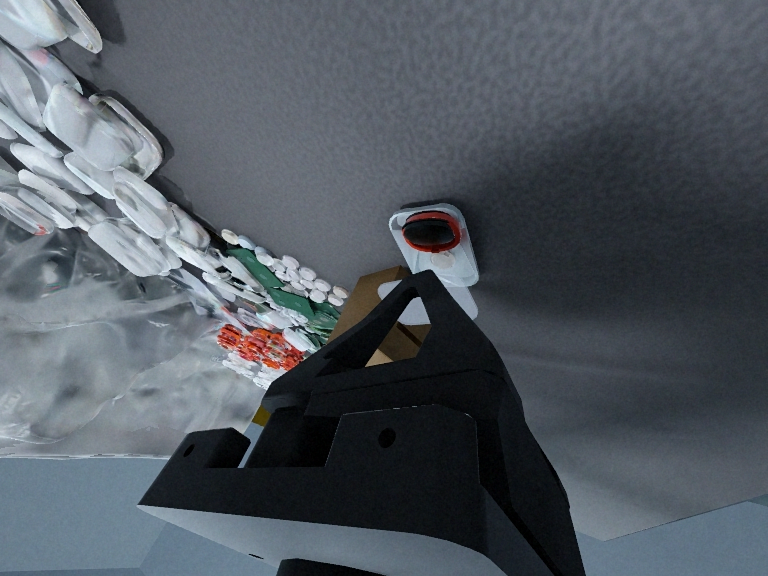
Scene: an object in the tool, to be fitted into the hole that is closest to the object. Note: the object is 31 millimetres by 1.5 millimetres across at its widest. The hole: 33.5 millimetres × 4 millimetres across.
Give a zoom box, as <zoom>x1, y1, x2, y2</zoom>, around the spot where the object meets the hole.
<zoom>250, 180, 510, 440</zoom>
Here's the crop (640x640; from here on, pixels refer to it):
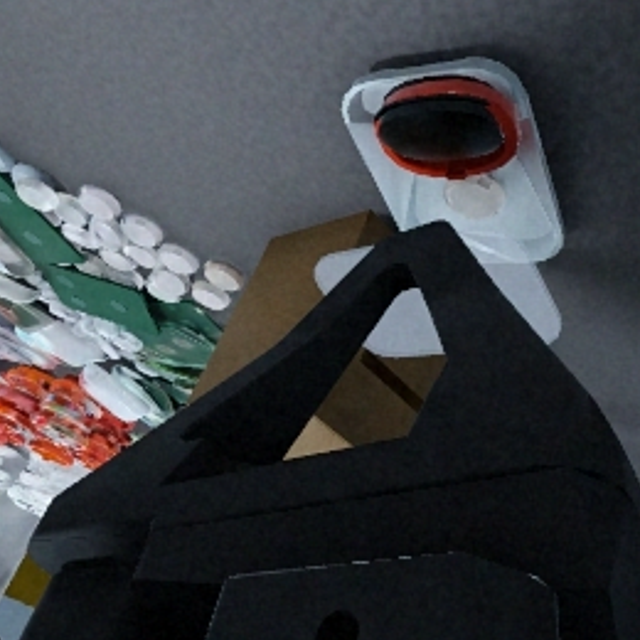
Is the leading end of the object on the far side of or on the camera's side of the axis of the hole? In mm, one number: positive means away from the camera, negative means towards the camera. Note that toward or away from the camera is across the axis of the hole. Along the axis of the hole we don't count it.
-20.6
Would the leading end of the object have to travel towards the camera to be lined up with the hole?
No
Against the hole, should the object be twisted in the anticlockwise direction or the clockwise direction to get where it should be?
anticlockwise
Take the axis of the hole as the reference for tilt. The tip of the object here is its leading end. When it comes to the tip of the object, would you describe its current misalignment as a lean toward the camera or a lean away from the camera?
Toward
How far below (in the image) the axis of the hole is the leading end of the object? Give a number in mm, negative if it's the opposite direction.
-19.9
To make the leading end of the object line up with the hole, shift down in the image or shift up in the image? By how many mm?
19.9 mm down
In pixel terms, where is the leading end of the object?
[339, 311]
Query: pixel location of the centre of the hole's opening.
[403, 391]
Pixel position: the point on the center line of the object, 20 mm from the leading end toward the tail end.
[416, 301]
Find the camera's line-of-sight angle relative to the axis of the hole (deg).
51
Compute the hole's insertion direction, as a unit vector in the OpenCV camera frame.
[-0.70, 0.16, 0.69]
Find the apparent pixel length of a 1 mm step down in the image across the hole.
4.2
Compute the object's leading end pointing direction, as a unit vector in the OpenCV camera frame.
[-0.79, 0.14, 0.60]
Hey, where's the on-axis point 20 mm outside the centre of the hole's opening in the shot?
[473, 388]
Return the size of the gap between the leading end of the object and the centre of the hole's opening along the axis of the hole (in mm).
1.1
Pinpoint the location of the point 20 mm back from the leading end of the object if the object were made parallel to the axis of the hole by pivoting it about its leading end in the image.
[409, 299]
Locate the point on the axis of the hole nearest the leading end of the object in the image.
[407, 391]
